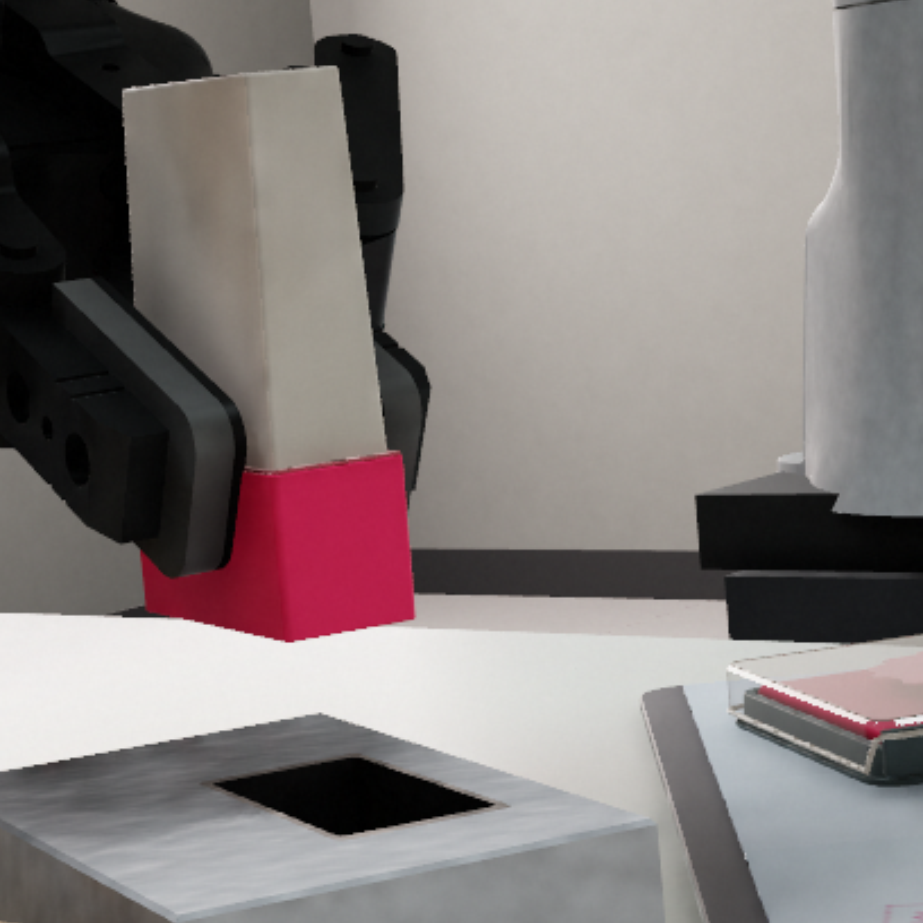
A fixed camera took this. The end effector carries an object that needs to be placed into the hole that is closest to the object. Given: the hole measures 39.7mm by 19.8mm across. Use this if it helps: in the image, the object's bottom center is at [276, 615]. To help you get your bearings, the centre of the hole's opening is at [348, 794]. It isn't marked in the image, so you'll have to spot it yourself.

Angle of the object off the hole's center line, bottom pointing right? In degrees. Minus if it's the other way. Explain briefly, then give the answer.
Bottom at [276, 615]
50 mm back along its center line: [237, 192]
If it were straight, that would be at [230, 192]
The difference has a component of 6.5 px right
At about 8.58 px/mm, that's 6.5 / 8.58 = 0.8 mm
Its rear end leans asin(0.8 / 50) = 1° that way, so its bottom points left
So: -1

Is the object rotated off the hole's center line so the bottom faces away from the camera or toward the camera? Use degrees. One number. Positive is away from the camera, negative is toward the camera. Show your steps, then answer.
If it were straight, the object would be seen about 81° from end-on
It's seen about 81° from end-on
Its rear end leans 81 - 81 = 0°
So: 0

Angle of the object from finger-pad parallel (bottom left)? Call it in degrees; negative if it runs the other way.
1

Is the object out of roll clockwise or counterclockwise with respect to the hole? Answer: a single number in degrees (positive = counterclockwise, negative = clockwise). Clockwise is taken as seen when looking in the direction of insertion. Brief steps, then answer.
Across its bottom, its midline runs from [212, 626] to [339, 603]
Matched to the hole, that would run from [209, 625] to [342, 604]
So it's rolled about 6° counterclockwise
So: 6

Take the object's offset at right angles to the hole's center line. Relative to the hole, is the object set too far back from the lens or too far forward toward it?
Too far back from the lens, 8.3 mm.

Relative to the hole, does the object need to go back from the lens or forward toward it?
Forward toward the lens, 8.3 mm.

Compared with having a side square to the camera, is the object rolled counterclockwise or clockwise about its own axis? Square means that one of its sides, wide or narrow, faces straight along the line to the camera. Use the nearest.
Counterclockwise

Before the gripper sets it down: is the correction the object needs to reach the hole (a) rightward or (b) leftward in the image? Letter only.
a

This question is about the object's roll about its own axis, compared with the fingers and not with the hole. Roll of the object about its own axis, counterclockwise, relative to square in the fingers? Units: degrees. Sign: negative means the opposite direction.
0
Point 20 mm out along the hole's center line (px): [330, 628]
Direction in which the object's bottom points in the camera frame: [0.10, 0.97, 0.22]
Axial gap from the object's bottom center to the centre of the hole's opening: 21.0 mm
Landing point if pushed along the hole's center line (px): [294, 785]
